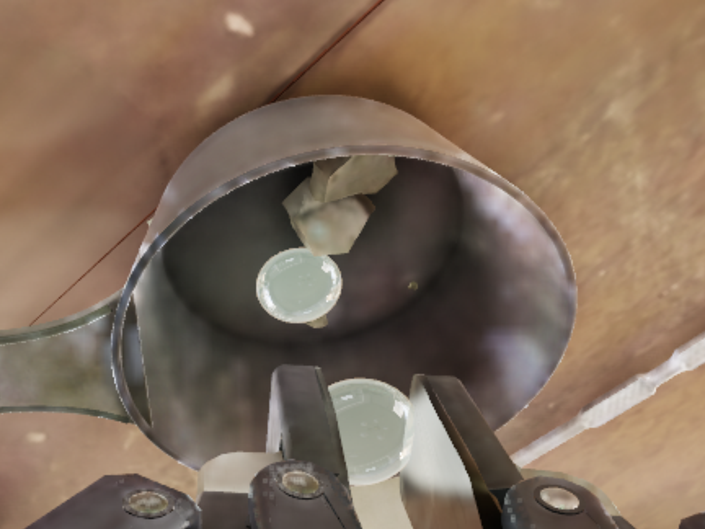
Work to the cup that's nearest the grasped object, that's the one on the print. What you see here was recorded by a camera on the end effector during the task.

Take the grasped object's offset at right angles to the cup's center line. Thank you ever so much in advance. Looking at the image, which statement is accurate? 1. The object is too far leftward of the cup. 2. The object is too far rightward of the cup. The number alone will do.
1

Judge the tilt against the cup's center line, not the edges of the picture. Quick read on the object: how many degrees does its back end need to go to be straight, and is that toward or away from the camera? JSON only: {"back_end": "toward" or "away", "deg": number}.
{"back_end": "away", "deg": 10}

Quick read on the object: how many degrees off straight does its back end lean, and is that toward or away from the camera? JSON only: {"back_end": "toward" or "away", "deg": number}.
{"back_end": "toward", "deg": 10}

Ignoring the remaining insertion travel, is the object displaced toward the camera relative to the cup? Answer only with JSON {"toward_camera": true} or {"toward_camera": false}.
{"toward_camera": true}
